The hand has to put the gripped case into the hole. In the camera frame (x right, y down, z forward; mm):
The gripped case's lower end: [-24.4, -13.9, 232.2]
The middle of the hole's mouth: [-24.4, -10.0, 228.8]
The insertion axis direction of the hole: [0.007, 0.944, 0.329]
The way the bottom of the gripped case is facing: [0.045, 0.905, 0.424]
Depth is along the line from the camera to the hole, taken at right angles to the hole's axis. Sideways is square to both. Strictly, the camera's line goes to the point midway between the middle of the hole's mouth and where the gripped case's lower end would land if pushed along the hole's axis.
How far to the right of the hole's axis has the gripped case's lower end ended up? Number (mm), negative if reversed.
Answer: +1
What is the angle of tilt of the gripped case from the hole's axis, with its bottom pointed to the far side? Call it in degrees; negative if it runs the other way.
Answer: +6
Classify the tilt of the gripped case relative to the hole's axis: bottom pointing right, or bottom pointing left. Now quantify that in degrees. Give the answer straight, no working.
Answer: right, 3°
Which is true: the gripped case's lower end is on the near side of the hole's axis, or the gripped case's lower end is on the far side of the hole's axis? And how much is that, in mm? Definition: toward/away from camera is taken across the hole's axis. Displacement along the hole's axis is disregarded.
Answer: far side, 4 mm
